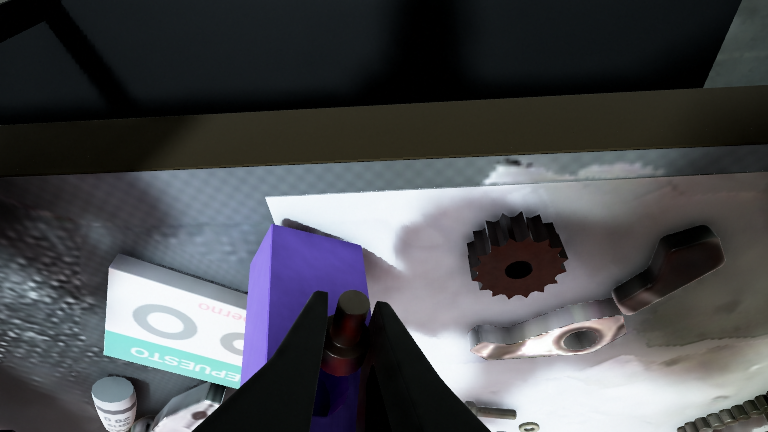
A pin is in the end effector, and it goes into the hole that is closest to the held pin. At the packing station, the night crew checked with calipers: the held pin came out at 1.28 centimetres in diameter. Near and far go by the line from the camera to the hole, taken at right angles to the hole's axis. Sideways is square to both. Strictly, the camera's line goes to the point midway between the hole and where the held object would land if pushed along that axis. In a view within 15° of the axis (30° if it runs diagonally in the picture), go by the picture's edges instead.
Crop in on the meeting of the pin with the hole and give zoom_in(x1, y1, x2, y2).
zoom_in(210, 232, 410, 432)
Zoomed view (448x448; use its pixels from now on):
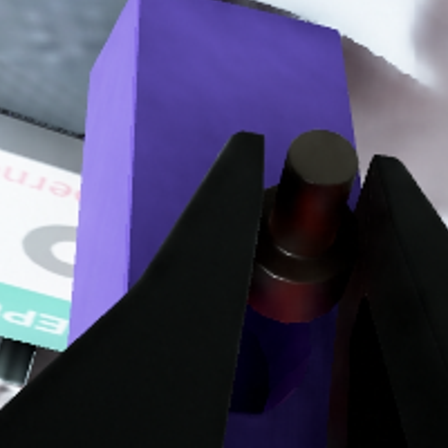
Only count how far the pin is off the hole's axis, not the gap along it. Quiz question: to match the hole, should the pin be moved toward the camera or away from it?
Toward it
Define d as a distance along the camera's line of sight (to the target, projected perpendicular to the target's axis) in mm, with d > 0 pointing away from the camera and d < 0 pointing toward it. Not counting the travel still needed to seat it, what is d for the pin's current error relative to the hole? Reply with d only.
2
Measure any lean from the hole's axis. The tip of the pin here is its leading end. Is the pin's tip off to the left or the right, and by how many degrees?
The right, 15°
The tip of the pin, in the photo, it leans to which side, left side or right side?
right
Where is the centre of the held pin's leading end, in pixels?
[289, 270]
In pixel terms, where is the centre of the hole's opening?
[241, 334]
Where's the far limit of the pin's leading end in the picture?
[323, 233]
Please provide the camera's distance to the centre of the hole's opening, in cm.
12.0 cm
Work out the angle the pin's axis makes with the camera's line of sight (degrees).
34°
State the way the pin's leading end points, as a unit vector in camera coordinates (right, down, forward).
[-0.23, 0.77, 0.60]
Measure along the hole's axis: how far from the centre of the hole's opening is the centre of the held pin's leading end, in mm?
13 mm
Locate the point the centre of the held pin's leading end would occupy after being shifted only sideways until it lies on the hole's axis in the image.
[288, 285]
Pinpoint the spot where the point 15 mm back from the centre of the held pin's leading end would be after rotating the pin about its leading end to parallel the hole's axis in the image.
[353, 203]
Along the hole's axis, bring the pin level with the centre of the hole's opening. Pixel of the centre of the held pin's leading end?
[244, 319]
